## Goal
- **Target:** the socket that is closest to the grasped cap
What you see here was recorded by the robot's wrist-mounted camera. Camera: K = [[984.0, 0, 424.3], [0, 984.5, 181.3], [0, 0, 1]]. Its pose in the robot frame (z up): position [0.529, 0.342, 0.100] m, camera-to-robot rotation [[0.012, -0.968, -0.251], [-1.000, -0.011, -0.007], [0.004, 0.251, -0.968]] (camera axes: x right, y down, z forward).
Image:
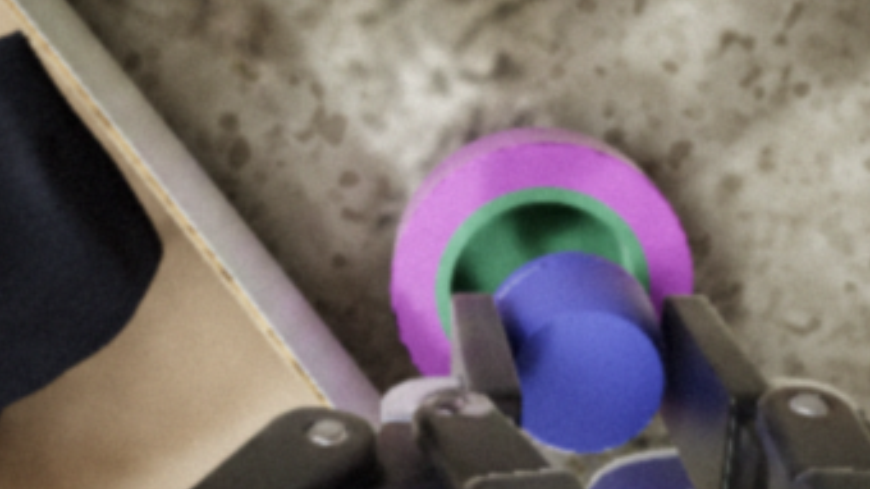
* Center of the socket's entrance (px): (542, 290)
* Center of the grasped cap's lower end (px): (568, 331)
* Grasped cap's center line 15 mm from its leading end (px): (580, 366)
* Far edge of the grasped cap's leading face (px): (594, 405)
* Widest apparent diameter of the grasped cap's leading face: 172 px
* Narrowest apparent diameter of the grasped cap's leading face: 158 px
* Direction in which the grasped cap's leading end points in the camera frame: [0.00, -0.25, 0.97]
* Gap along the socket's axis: 11.8 mm
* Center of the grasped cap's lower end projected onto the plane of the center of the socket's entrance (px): (559, 307)

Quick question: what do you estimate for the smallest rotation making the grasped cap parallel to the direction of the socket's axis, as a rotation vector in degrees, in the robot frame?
[0, 0, 0]

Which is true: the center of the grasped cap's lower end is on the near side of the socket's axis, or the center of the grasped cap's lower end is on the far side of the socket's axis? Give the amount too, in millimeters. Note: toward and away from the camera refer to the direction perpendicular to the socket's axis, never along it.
4.4 mm to the far side

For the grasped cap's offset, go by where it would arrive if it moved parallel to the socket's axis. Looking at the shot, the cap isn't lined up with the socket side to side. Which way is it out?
Right

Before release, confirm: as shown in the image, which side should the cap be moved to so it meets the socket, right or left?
Left

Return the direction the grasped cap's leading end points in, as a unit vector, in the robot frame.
[0.00, 0.00, -1.00]

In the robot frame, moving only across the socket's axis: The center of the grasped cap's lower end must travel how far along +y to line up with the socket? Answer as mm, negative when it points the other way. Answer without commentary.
3.5
